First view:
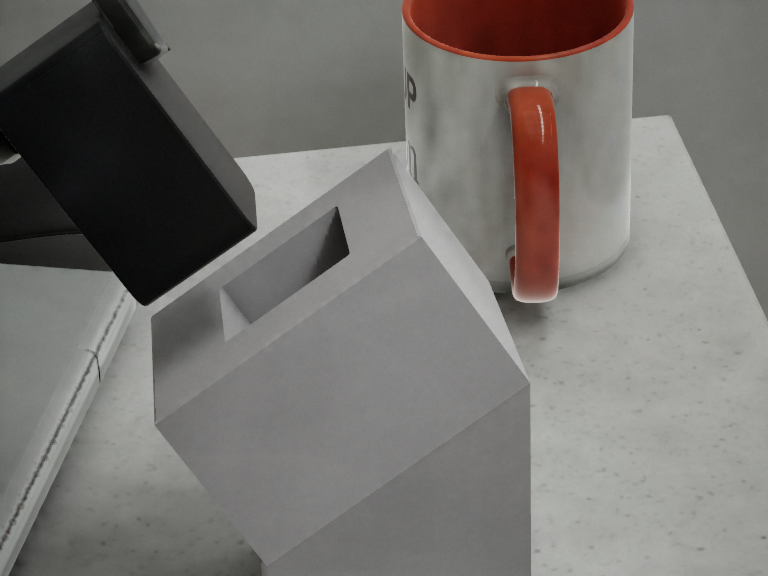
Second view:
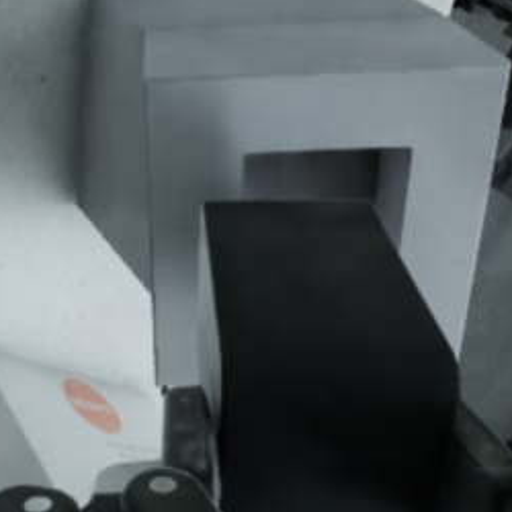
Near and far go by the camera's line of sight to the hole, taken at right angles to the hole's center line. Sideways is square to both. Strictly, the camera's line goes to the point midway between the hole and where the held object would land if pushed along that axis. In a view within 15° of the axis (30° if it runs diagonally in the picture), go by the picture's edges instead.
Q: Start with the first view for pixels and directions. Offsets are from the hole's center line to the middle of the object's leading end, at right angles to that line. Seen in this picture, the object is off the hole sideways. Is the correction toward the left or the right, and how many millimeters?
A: Toward the right, 14.7 mm

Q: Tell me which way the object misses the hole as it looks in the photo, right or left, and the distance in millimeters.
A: Left, 14.7 millimeters

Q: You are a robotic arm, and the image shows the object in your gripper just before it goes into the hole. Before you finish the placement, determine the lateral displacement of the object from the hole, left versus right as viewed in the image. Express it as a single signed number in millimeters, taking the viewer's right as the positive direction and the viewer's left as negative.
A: -14.7 mm
